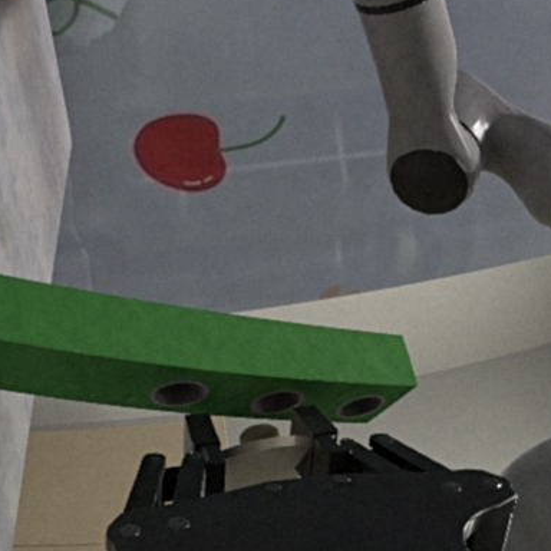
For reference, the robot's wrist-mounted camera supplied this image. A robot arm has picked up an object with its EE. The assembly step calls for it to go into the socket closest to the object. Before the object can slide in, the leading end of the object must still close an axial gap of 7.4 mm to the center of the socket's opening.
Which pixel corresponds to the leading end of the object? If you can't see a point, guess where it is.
(257, 427)

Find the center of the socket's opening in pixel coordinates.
(277, 402)

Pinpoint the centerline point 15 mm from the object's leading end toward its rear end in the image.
(264, 471)

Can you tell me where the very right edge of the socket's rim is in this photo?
(300, 397)

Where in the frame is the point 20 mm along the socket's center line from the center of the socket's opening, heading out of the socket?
(287, 460)

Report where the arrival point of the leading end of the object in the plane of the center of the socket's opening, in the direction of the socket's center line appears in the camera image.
(254, 406)

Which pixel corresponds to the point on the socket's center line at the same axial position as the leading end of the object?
(280, 423)

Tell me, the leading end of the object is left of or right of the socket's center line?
Left

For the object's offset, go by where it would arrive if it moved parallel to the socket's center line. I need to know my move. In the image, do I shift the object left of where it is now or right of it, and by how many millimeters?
Right of it, 7.1 mm

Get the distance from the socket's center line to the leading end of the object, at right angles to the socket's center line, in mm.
7.2 mm
